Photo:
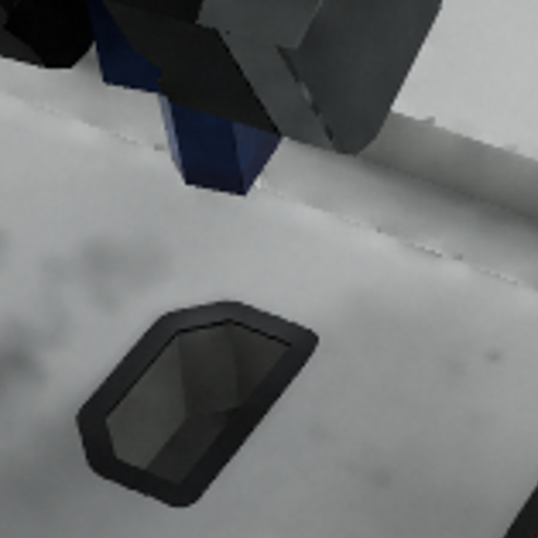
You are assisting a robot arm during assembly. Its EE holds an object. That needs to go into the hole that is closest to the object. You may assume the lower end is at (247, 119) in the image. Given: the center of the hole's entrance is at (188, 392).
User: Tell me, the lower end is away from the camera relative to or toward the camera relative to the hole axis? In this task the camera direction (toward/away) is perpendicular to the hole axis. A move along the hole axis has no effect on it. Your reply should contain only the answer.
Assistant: Away
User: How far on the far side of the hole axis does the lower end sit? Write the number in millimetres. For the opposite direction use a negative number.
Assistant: 9.4
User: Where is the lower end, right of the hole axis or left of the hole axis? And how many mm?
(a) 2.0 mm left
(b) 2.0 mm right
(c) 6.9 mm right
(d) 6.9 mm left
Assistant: c
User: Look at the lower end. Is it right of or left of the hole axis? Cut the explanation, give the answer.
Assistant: Right
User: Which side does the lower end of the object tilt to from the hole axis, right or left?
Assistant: Right
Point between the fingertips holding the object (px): (182, 23)
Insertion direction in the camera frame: [0.07, 0.71, 0.70]
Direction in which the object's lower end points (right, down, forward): [0.15, 0.72, 0.68]
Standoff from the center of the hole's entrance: 22.3 mm
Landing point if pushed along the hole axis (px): (260, 308)
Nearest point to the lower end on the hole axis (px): (168, 204)
